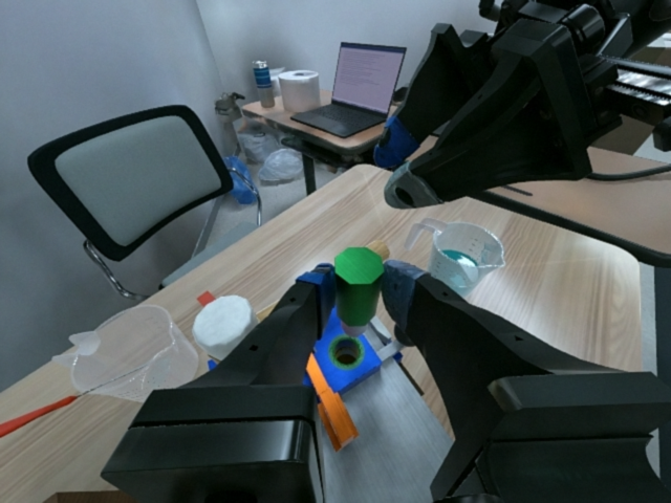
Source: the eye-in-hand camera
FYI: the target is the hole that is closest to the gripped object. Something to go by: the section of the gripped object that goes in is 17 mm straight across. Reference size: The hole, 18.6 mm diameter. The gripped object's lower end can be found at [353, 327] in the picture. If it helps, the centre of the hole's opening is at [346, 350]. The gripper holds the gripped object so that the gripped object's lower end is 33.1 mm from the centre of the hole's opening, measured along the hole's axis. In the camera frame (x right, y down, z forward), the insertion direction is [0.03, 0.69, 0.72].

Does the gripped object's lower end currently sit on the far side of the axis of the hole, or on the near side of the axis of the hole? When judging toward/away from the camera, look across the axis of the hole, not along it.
Far side

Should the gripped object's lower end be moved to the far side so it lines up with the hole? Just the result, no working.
No

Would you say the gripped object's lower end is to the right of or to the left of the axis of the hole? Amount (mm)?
4.8 mm right

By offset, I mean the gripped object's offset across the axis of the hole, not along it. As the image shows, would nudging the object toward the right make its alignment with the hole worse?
Yes
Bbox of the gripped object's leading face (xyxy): [342, 316, 365, 338]
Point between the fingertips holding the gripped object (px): [356, 263]
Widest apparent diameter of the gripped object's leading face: 23 px
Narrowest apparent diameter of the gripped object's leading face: 22 px
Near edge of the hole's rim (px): [345, 364]
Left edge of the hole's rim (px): [333, 350]
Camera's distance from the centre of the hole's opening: 19.3 cm
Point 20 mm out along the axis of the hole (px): [346, 339]
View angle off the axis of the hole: 22°
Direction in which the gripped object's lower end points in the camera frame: [0.02, 0.68, 0.73]
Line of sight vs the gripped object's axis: 26°
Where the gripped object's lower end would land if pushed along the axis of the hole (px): [352, 347]
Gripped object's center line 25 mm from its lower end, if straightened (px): [354, 306]
